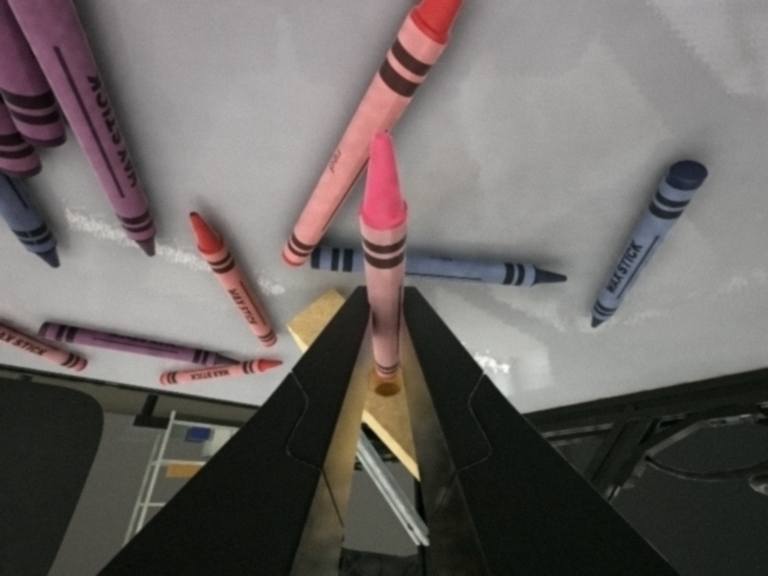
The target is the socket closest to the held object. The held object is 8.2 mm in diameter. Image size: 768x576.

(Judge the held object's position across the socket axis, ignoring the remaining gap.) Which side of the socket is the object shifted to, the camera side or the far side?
The far side, 3.0 mm.

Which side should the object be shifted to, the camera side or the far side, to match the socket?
The camera side, 3.0 mm.

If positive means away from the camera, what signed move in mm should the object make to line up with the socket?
-3.0 mm
